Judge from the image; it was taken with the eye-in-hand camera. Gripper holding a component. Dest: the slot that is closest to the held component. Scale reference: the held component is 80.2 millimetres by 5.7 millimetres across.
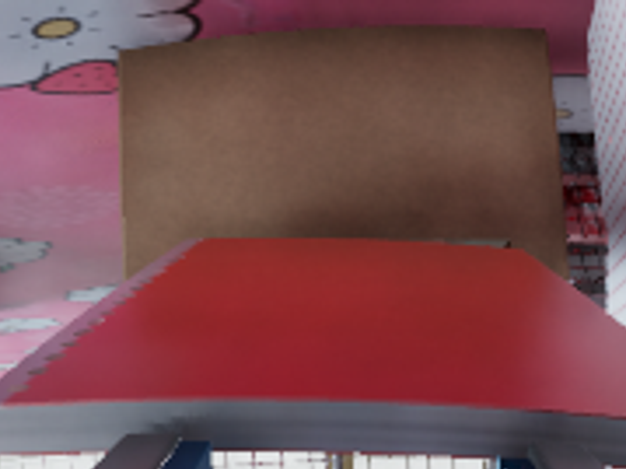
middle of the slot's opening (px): (347,260)
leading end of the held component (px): (354,250)
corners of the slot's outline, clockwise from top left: (182,255), (509,240), (511,274), (184,290)
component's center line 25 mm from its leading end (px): (354,265)
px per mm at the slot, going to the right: 4.0
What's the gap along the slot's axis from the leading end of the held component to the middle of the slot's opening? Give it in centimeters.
Unclear from nearly end-on: about 0.5 to 2.8 cm. A look from the side would settle it.
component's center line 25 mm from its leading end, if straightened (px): (355,225)
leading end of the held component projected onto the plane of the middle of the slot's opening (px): (353,262)
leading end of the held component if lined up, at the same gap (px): (347,248)
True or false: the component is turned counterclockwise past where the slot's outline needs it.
False
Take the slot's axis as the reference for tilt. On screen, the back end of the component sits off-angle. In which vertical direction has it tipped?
Down
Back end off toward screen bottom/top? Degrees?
Toward screen bottom, 20°
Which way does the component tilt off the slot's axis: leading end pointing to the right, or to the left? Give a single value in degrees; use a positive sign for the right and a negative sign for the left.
0
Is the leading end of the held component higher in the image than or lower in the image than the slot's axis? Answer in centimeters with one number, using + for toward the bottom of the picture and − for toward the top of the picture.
0.0
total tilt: 20°
